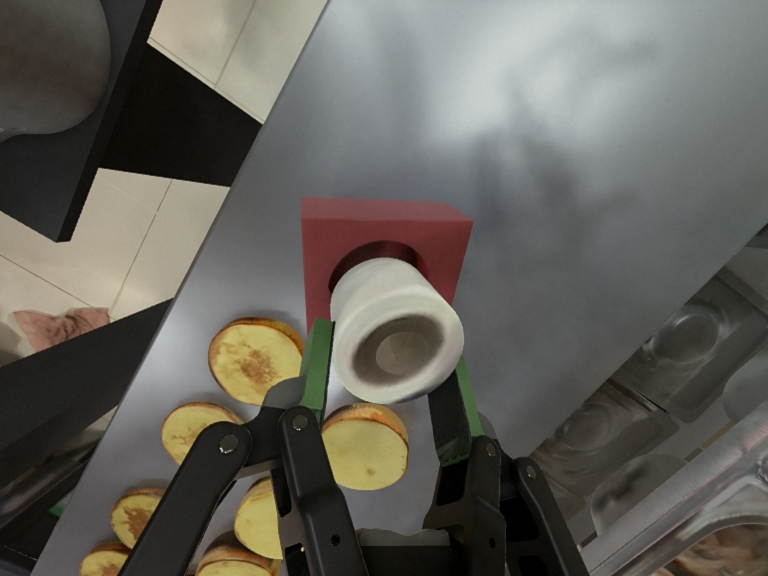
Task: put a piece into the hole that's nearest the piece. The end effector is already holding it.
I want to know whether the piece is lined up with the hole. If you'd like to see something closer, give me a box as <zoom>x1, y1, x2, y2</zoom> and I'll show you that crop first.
<zoom>250, 160, 500, 410</zoom>
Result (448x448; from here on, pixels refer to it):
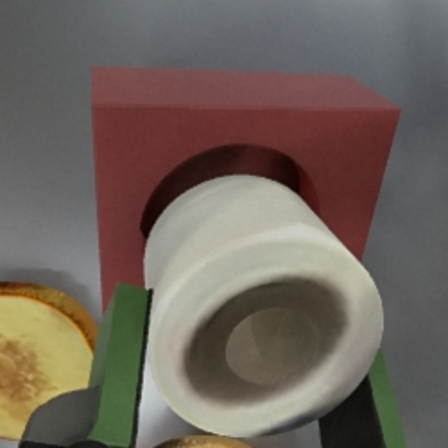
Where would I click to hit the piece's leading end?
(235, 260)
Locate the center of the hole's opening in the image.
(233, 230)
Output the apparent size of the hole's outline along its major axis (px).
185
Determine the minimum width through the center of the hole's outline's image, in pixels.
153
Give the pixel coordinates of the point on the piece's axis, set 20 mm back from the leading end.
(248, 291)
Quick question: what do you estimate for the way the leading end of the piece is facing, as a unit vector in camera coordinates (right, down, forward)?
[-0.19, -0.39, 0.90]
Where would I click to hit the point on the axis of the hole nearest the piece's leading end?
(239, 244)
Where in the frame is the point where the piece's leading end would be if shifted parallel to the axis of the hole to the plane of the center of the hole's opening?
(229, 245)
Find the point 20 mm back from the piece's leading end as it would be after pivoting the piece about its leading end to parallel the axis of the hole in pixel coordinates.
(251, 299)
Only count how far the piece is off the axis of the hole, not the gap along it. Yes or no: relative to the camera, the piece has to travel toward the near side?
Yes
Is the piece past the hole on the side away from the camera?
Yes
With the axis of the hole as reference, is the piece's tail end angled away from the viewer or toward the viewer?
toward
